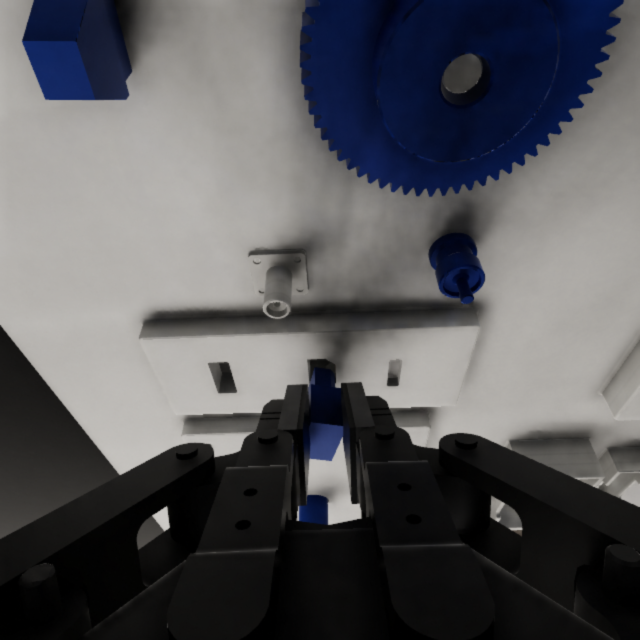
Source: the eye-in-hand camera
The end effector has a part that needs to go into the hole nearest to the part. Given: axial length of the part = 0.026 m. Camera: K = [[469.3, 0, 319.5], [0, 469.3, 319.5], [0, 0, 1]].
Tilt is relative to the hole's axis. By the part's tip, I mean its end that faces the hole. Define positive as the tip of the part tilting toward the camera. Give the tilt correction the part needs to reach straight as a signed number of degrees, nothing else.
5
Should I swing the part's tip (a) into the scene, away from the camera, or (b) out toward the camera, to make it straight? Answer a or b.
b
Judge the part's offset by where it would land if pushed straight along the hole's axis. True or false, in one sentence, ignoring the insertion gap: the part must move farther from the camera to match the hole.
False, it must not move farther from the camera.
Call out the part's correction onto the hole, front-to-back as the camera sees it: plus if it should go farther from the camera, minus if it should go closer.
-3.6 mm
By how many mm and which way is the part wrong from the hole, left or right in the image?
0.6 mm left
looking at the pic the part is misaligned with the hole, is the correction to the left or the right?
to the right
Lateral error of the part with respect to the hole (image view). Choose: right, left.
Left
